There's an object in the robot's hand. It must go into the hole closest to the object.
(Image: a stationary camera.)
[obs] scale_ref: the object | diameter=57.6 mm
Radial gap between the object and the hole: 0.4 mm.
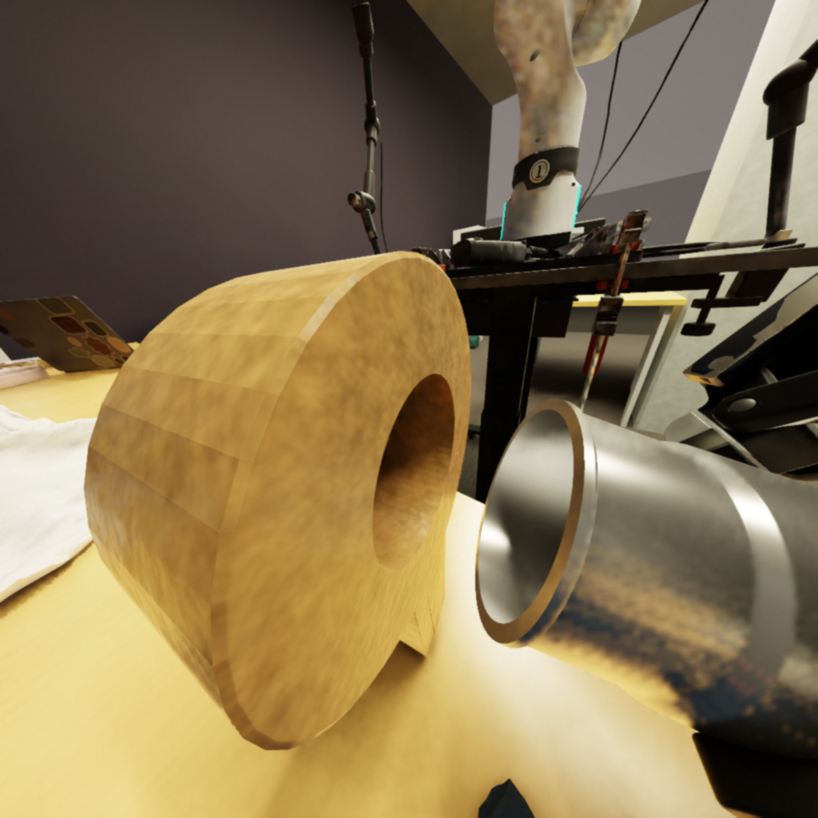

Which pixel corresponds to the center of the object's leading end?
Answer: (513, 501)
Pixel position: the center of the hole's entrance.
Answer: (426, 467)
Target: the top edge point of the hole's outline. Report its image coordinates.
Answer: (447, 382)
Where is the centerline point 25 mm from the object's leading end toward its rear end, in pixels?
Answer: (615, 541)
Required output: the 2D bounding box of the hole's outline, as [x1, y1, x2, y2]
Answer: [372, 374, 454, 571]
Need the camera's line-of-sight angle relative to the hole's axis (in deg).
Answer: 71
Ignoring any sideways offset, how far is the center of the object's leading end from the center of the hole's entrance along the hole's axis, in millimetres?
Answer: 25.8 mm
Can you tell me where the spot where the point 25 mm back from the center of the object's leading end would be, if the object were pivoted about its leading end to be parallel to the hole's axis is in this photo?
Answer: (636, 536)
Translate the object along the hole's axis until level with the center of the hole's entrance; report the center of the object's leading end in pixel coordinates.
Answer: (424, 475)
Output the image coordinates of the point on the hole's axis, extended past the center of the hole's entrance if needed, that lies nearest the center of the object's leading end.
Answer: (515, 491)
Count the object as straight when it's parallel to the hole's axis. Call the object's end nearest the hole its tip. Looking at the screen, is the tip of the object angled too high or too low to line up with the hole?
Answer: Too high
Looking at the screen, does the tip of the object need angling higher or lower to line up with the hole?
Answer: Lower
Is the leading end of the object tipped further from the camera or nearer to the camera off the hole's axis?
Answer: nearer
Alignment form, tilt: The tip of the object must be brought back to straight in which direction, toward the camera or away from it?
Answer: The tip must be brought back 17° away from the camera.
